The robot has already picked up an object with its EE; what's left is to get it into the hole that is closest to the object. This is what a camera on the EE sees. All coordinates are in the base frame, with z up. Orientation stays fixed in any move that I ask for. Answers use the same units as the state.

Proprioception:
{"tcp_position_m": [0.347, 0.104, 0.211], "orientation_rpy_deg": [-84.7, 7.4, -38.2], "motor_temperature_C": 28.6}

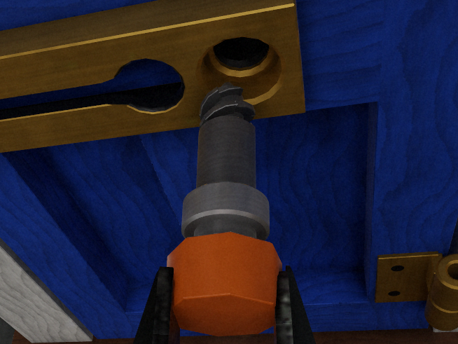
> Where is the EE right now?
[0.347, 0.104, 0.211]
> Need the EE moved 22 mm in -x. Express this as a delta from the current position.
[-0.022, 0.000, 0.000]
